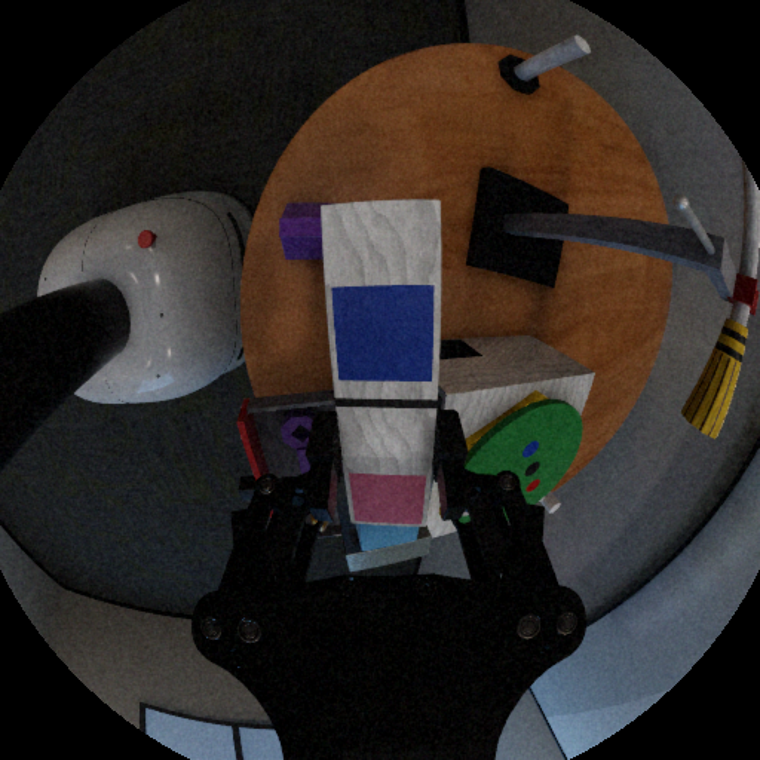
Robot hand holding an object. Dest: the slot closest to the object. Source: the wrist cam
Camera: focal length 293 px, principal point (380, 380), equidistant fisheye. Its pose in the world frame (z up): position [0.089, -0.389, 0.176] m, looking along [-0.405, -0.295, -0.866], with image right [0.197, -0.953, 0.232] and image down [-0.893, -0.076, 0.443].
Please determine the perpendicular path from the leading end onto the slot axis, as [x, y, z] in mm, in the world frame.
[0.4, -1.6, -20.3]
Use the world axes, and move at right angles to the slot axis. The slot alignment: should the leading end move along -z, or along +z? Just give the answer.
-z
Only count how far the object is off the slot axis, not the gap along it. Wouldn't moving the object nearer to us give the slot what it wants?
No
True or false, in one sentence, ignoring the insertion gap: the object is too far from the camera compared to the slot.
False, it is not too far from the camera.
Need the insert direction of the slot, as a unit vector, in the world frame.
[-0.97, -0.22, 0.00]
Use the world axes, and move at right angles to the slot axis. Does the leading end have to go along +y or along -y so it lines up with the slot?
-y
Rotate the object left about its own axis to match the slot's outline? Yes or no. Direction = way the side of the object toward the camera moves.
no
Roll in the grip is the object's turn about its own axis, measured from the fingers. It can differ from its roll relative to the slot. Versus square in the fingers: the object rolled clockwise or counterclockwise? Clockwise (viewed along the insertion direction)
clockwise
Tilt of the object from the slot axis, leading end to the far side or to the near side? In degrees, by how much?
4 degrees to the near side
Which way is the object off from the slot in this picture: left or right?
right
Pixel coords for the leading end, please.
(389, 518)
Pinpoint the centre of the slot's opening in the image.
(383, 530)
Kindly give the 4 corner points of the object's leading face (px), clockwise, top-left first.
(354, 508), (425, 511), (426, 527), (350, 523)
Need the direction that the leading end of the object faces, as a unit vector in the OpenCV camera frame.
[0.03, 0.92, 0.39]
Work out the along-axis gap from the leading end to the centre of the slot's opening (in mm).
41.2
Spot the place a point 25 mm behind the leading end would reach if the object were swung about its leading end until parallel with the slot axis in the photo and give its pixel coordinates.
(389, 480)
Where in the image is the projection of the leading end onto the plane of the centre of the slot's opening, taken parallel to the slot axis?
(389, 560)
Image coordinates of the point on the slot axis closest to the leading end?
(381, 484)
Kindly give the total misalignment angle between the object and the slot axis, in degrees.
4
